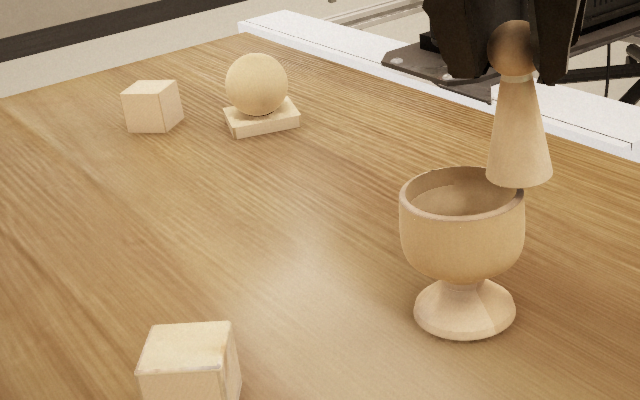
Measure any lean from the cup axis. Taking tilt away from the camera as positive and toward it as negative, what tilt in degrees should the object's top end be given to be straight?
+2°
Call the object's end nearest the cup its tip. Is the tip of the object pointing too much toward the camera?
No
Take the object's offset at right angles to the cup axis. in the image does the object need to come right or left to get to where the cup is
left
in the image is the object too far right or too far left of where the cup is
too far right
